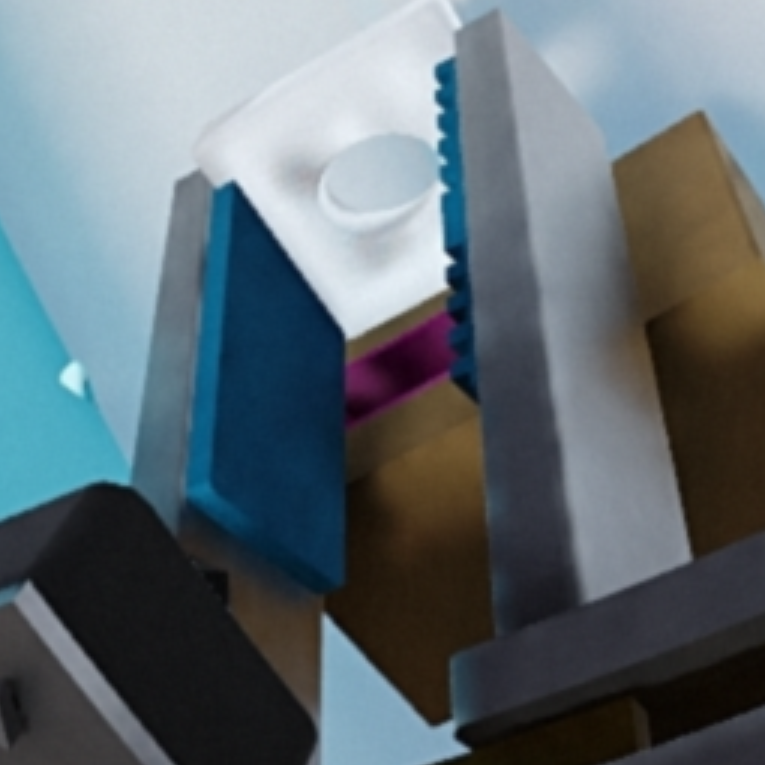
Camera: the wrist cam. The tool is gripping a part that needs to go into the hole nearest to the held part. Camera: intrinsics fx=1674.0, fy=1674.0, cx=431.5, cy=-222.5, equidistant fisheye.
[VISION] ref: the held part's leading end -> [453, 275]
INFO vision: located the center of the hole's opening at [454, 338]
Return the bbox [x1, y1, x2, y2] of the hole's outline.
[316, 233, 599, 441]
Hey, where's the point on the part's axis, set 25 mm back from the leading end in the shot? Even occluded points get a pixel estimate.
[332, 101]
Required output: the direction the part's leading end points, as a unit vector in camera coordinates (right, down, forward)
[0.54, 0.84, 0.10]
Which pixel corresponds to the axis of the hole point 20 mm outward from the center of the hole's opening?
[356, 209]
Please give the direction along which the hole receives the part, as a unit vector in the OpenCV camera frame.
[0.55, 0.82, 0.17]
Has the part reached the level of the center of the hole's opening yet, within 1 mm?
No
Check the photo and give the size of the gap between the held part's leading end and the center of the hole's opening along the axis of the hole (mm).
6.3 mm
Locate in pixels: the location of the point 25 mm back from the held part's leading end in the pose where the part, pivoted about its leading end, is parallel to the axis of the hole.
[330, 107]
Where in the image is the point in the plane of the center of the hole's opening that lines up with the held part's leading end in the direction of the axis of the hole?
[483, 314]
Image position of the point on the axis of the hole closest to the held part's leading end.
[424, 298]
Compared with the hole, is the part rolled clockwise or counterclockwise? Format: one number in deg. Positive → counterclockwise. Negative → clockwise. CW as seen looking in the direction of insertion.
-3
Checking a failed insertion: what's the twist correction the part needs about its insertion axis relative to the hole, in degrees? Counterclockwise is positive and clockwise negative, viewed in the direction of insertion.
3°
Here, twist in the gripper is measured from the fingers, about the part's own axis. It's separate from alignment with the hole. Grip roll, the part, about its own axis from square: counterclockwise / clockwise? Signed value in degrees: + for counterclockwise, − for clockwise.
5
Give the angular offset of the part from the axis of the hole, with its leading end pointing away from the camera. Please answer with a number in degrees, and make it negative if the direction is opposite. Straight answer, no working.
-4
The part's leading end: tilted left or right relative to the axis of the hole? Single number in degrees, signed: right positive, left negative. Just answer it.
-1
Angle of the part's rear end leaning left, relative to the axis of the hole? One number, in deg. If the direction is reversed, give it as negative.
-1
